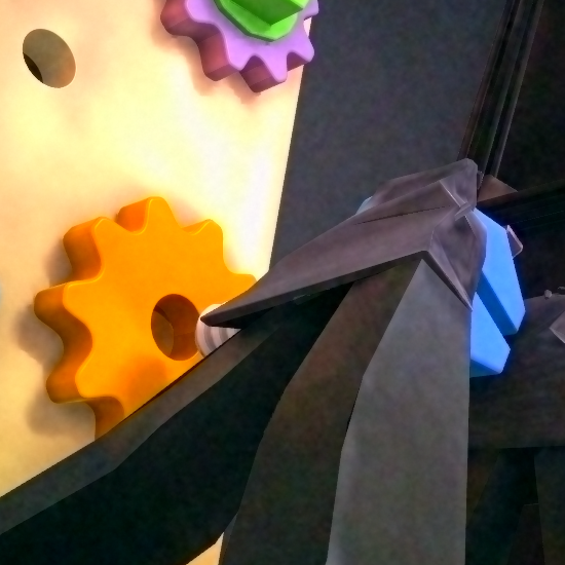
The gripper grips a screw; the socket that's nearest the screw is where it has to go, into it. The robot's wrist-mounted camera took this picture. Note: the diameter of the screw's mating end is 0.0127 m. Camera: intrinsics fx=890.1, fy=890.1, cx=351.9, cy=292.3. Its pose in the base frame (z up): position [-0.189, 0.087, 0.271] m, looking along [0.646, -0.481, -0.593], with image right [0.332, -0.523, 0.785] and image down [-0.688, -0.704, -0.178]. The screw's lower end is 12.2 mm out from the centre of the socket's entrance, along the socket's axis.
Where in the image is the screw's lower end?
(213, 332)

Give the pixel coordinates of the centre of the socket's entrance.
(177, 327)

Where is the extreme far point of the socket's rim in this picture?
(202, 321)

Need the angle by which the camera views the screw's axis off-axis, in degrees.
43

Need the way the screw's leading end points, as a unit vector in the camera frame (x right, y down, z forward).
[-0.77, 0.16, 0.62]

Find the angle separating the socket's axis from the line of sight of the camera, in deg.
42

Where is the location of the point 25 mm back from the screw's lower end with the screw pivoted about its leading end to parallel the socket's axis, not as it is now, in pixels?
(313, 311)

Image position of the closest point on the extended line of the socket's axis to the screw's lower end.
(220, 317)

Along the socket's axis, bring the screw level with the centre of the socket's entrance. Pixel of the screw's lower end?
(170, 342)

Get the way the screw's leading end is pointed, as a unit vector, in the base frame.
[0.03, -0.01, -1.00]

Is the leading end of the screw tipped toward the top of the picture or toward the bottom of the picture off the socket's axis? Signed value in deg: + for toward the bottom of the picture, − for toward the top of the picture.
-1

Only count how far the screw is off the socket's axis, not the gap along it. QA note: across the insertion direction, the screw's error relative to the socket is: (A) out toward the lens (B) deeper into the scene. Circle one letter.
A

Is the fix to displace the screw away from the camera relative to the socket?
Yes

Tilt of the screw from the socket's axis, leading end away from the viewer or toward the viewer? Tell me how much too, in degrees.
2 degrees away

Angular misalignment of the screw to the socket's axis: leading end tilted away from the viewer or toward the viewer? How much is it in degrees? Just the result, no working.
2 degrees away

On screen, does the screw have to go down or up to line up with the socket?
Up

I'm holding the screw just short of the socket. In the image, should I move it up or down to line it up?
up

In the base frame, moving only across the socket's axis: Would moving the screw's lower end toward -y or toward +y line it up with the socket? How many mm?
0 mm
